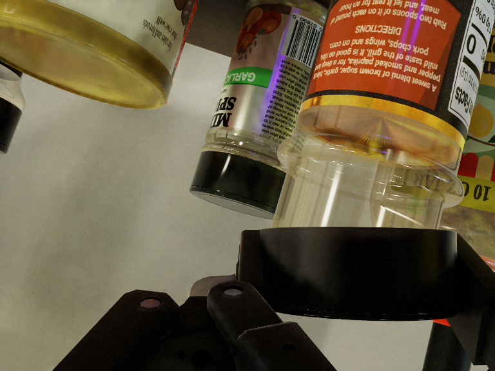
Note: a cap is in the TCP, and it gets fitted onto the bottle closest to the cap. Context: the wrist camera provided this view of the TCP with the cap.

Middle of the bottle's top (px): [363, 185]
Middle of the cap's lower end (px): [354, 231]
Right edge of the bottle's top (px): [454, 208]
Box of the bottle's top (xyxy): [279, 154, 455, 211]
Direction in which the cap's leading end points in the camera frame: [0.02, -0.99, 0.12]
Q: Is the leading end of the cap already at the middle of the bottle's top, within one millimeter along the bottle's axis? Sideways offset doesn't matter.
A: No
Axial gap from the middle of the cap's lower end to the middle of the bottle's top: 14 mm
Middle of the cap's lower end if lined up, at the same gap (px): [351, 230]
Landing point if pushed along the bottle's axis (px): [366, 185]
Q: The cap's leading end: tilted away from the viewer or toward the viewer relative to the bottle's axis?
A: Toward
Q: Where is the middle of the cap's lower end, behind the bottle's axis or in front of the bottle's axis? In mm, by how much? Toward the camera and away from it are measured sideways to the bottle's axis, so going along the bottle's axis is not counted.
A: 1 mm in front
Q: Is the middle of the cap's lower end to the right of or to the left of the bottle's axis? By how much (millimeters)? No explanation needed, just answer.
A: 1 mm right
